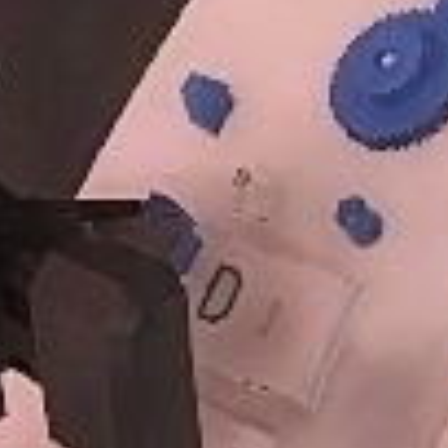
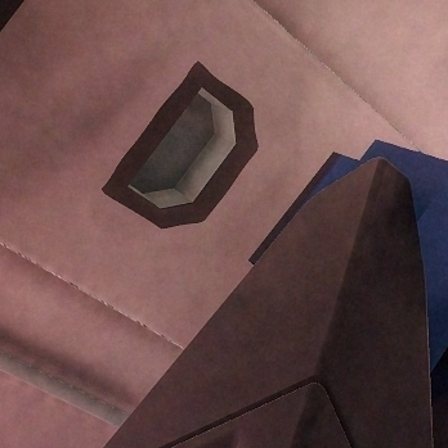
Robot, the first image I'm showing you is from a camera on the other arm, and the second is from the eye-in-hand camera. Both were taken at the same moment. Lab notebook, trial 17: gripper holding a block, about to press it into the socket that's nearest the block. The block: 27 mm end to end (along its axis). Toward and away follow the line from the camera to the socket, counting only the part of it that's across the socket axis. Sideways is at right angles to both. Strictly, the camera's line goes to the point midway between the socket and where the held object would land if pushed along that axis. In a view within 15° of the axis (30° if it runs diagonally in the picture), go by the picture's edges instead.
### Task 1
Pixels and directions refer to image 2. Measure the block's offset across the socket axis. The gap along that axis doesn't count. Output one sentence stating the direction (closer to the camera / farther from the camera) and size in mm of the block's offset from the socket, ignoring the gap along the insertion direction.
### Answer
The block is 6 mm farther from the camera.

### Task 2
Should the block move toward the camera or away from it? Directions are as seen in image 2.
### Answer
toward
